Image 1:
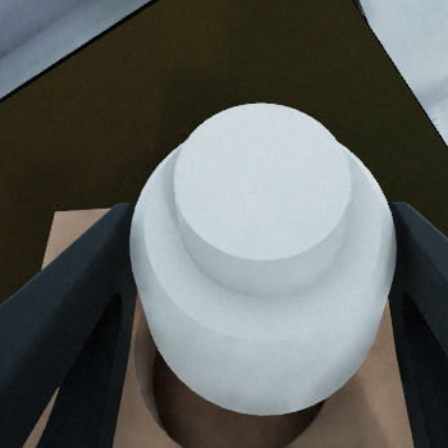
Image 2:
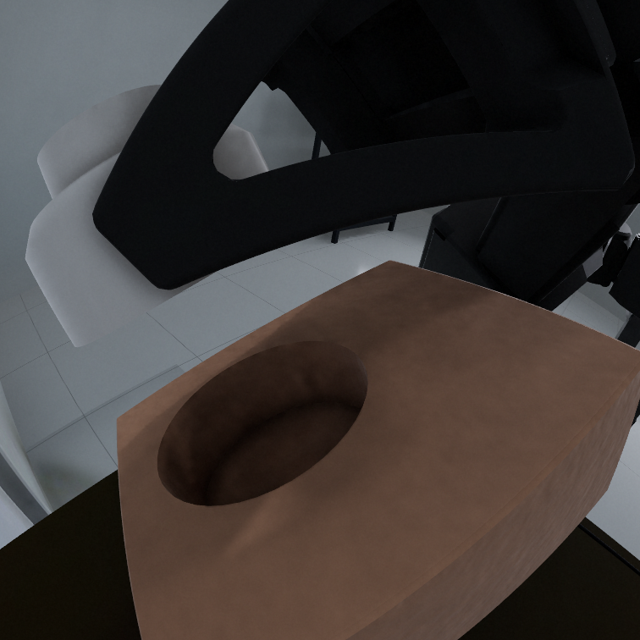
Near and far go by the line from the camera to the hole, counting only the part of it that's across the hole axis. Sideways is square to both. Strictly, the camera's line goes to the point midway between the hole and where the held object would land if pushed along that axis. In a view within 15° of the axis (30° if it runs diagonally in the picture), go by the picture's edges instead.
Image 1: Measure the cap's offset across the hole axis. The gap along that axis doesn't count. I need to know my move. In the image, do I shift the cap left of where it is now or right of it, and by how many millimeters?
Left of it, 8 mm
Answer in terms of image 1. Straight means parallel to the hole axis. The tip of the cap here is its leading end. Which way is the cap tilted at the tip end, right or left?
Left
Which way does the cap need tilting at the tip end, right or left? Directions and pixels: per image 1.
Right
